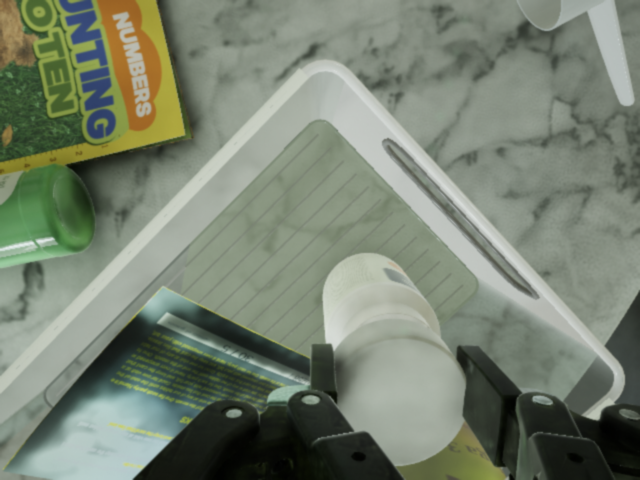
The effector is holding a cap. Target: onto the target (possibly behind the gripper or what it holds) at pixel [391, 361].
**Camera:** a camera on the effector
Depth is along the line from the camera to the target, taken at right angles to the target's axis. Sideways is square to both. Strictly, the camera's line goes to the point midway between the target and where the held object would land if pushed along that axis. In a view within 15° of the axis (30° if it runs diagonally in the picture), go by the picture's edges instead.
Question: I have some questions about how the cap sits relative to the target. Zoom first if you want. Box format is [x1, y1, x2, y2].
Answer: [280, 220, 540, 480]
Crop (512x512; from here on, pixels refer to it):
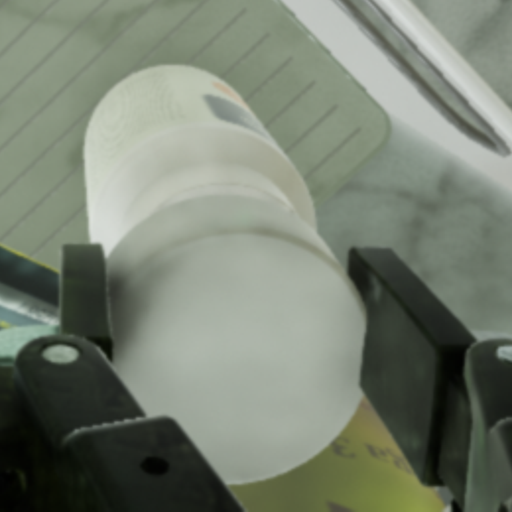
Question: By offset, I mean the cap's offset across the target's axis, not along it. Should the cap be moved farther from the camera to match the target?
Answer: Yes
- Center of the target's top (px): [220, 278]
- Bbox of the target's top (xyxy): [120, 184, 319, 369]
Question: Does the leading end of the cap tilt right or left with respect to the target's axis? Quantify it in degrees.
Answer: 0.2° left
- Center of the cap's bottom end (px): [217, 316]
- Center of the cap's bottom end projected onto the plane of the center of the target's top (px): [200, 268]
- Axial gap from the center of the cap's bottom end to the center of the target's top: 20.7 mm
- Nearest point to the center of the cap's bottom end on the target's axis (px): [238, 327]
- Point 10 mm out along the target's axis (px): [228, 300]
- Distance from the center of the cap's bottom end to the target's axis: 4.6 mm
